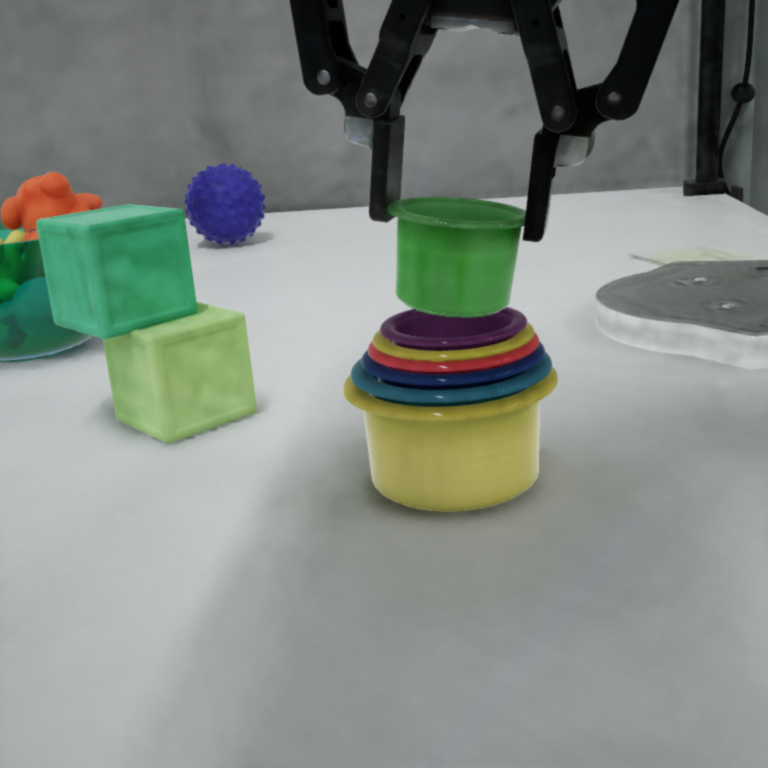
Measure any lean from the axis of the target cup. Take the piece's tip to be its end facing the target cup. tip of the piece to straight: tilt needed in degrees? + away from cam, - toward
-2°
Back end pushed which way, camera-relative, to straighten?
Away from the camera.
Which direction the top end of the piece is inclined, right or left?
It is inclined to the right.
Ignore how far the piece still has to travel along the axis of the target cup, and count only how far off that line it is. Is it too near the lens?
Yes
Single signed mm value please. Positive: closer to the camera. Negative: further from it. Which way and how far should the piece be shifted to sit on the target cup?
-9
